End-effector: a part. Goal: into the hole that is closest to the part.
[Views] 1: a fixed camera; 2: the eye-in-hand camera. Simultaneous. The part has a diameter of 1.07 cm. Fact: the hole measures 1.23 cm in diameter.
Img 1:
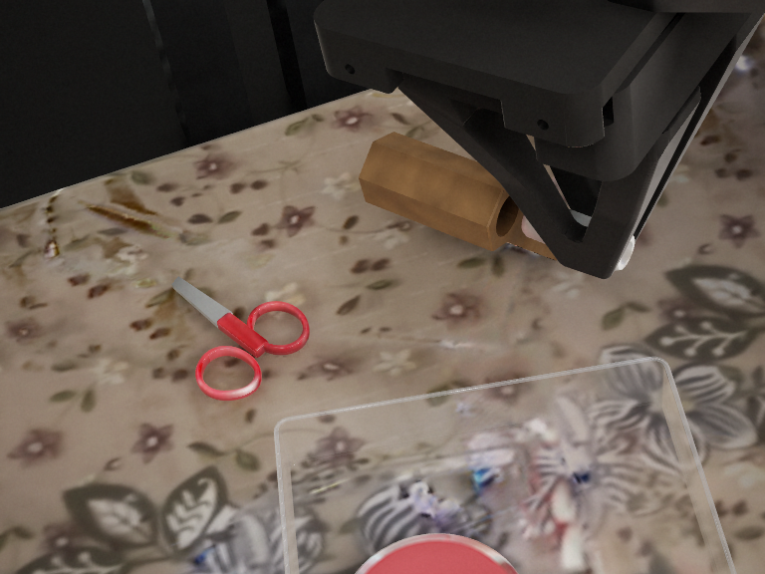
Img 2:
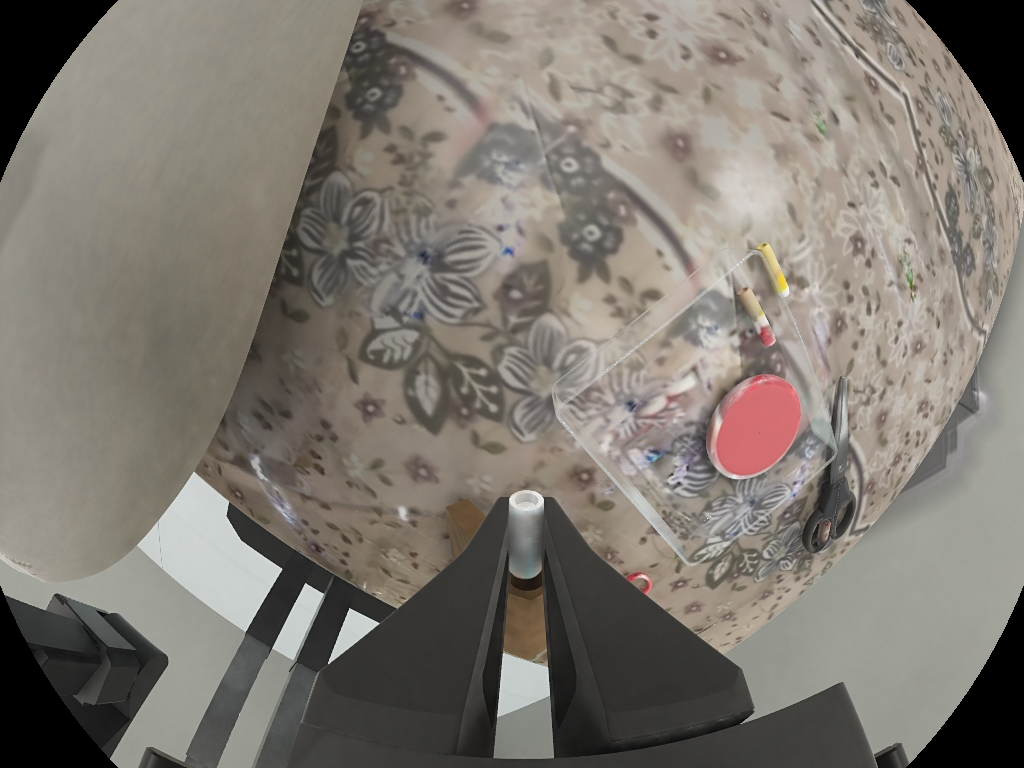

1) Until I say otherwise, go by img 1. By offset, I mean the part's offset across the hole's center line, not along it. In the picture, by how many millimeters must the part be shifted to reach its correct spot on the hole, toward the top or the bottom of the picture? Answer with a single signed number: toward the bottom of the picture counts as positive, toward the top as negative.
+1.8 mm

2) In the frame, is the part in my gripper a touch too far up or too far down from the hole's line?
up

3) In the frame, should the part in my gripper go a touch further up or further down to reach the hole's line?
down

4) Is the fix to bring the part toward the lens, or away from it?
Away from the lens, 1.1 mm.

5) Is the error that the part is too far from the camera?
No

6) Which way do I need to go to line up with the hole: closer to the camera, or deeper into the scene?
Deeper into the scene.
